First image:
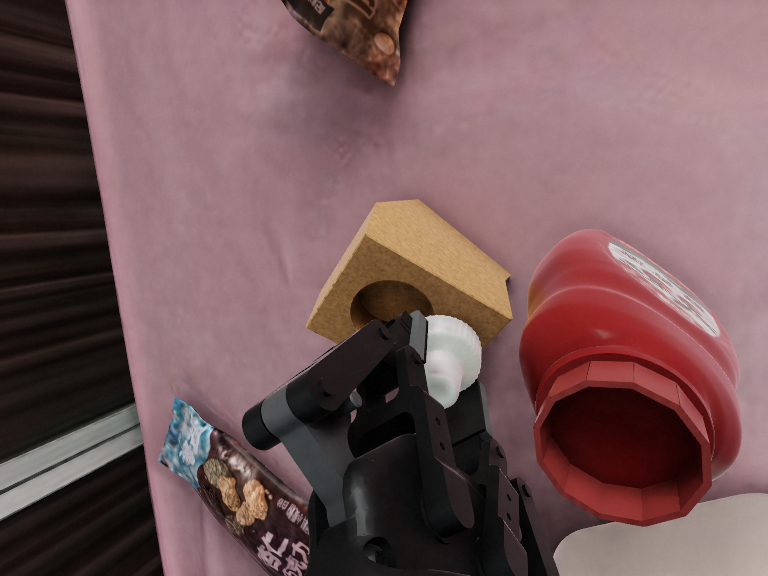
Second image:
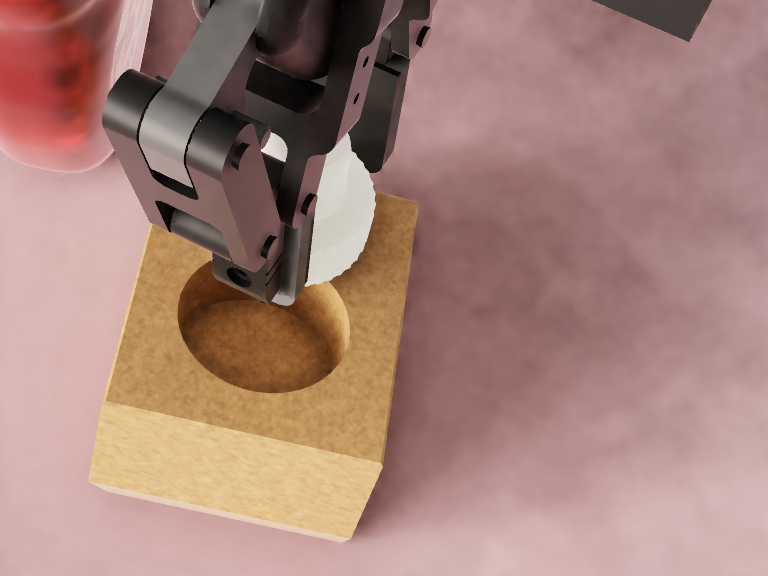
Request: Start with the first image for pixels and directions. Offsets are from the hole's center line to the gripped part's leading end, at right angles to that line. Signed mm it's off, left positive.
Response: -26 mm
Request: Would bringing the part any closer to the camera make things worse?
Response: No
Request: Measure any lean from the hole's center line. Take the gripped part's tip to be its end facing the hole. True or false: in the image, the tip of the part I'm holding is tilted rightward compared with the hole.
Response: True
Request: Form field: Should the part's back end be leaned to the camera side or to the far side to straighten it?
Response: The back end should be leaned 3° to the far side.
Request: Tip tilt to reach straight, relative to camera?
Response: 3° toward the camera.
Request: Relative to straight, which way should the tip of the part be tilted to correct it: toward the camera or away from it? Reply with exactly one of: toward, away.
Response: toward
